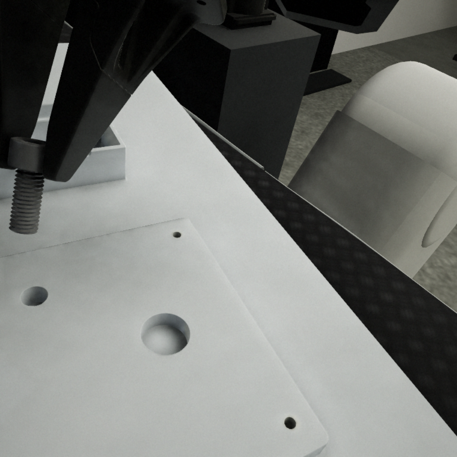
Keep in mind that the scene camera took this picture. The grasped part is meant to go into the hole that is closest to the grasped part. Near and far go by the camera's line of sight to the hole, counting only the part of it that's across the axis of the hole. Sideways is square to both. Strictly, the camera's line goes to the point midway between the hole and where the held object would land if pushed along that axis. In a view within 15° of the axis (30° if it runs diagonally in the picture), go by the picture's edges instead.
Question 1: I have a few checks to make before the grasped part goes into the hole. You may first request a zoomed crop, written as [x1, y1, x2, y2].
[0, 120, 260, 380]
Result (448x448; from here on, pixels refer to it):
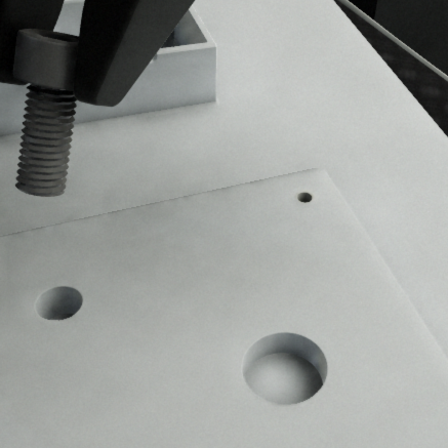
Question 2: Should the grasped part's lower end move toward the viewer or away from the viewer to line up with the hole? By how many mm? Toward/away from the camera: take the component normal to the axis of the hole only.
0.4 mm toward
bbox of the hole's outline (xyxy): [35, 286, 82, 319]
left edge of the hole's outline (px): (35, 307)
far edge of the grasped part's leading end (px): (35, 182)
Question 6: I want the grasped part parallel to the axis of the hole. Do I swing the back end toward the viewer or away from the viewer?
toward
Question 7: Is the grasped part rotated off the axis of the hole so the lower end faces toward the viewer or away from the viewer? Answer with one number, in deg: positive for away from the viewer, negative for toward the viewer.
-23
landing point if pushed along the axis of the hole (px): (62, 300)
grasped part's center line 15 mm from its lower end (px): (50, 109)
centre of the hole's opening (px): (58, 302)
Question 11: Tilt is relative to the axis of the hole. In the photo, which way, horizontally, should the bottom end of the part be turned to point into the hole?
Right
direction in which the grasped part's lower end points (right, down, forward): [-0.23, 0.94, 0.24]
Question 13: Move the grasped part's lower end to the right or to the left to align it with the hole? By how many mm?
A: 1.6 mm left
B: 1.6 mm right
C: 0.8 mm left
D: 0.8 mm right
C
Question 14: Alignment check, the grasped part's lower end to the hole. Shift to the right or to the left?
left
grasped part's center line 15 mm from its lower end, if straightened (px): (27, 124)
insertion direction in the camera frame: [-0.16, 0.73, 0.66]
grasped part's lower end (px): (40, 189)
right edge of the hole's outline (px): (81, 297)
